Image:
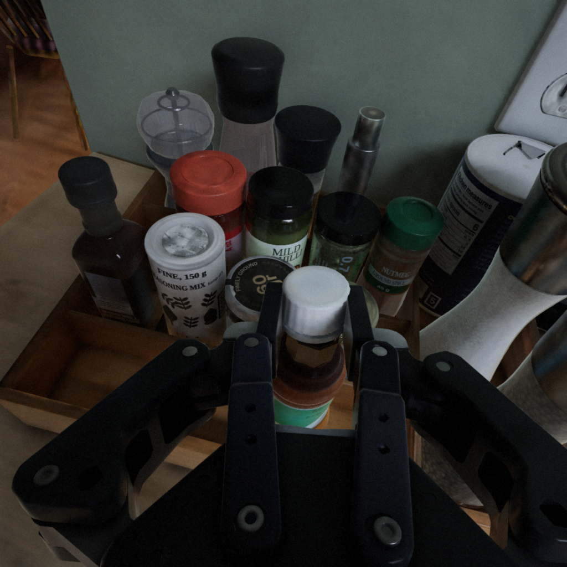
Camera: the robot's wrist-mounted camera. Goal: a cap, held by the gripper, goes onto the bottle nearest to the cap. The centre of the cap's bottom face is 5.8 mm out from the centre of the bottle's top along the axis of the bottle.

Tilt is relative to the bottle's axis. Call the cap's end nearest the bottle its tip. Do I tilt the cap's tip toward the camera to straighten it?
No.
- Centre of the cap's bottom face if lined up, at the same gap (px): (318, 318)
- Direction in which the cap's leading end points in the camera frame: [-0.01, 0.76, 0.65]
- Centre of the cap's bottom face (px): (313, 317)
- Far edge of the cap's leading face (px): (320, 295)

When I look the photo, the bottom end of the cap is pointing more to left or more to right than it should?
right

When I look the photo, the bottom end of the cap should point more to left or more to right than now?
left
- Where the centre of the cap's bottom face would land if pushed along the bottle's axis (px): (311, 325)
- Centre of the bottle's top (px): (316, 325)
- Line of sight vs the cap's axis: 45 deg
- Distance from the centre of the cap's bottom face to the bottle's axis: 2.2 mm
